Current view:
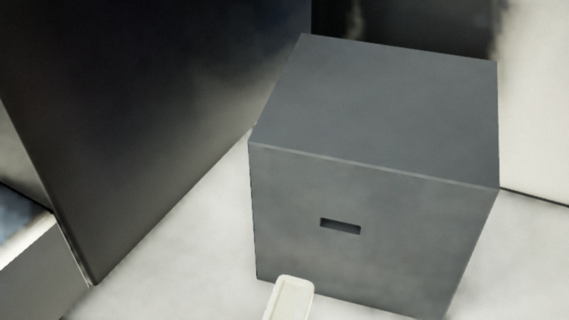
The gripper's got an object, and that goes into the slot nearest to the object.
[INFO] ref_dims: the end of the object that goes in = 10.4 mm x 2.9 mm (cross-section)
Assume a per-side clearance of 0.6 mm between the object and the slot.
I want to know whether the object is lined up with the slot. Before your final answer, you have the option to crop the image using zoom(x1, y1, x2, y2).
zoom(240, 160, 400, 320)
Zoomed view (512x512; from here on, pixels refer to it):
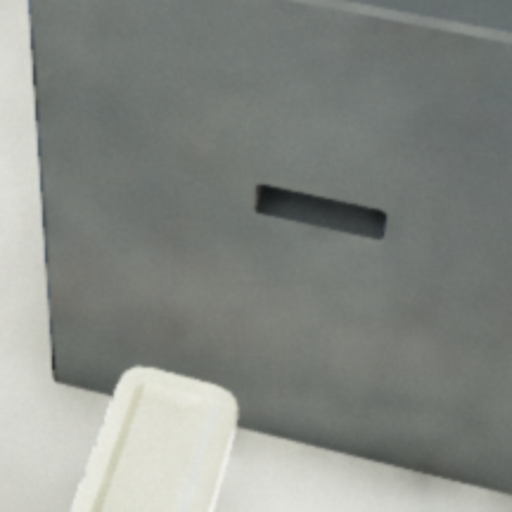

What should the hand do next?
Move the object 6.8 mm to the right and 0.6 mm further from the camera. Then guide it straight in.
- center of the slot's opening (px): [319, 211]
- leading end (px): [183, 386]
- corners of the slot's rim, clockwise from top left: [255, 182], [388, 211], [383, 240], [253, 212]
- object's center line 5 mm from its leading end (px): [165, 440]
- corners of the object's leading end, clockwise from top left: [125, 360], [243, 392], [241, 413], [124, 381]
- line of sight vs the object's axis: 57.3°

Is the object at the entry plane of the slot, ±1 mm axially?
no
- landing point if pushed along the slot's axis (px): [245, 185]
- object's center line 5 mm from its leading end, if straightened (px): [166, 441]
